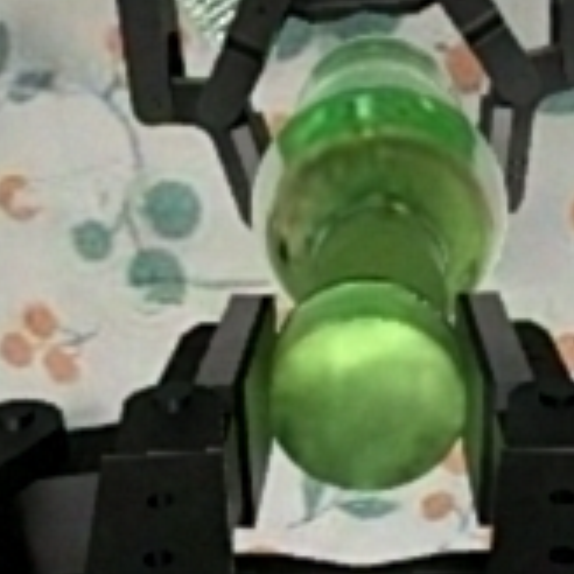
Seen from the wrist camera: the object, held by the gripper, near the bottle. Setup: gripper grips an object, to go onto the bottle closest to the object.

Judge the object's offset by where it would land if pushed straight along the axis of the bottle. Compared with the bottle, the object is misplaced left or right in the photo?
Left

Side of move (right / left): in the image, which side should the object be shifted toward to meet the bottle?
Right
